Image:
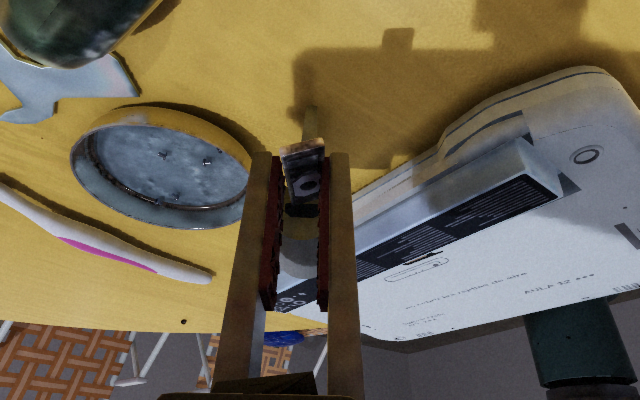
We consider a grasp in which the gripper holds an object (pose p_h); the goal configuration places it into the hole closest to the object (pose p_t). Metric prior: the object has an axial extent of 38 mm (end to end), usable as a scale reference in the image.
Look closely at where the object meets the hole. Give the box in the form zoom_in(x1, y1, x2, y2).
zoom_in(240, 110, 390, 260)
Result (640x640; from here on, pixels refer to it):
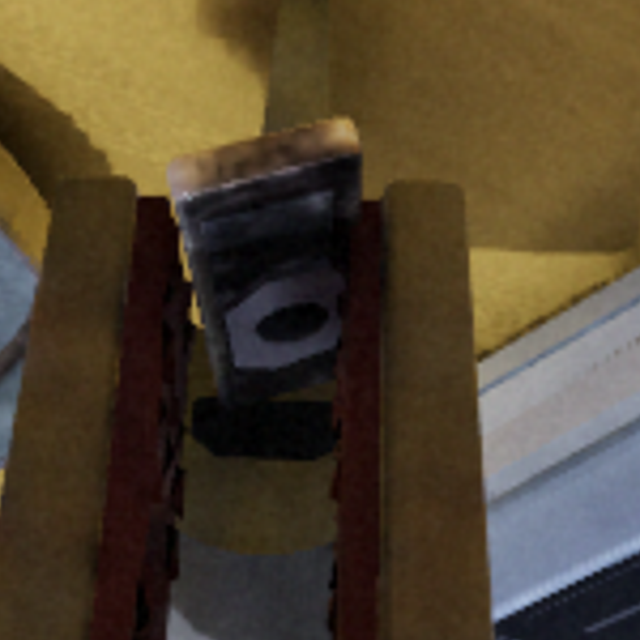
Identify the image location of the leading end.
(286, 379)
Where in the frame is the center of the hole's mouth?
(268, 428)
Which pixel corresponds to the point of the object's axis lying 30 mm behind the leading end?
(272, 211)
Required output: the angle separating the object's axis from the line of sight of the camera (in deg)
21.0 degrees
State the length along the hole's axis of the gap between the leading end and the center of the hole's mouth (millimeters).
7.5 mm
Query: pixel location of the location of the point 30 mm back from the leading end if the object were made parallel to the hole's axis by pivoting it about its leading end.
(276, 124)
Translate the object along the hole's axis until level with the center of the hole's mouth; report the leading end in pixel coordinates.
(288, 429)
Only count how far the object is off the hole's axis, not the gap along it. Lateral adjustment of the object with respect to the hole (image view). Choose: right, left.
Left
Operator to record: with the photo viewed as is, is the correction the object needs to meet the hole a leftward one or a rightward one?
Leftward
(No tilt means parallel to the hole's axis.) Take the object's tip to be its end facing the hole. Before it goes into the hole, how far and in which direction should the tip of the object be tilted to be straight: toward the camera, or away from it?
12.8° toward the camera
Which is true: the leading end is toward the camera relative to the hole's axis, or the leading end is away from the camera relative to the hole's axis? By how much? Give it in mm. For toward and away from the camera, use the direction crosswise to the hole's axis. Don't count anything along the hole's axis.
Toward, 0.2 mm
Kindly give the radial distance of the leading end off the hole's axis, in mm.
1.6 mm
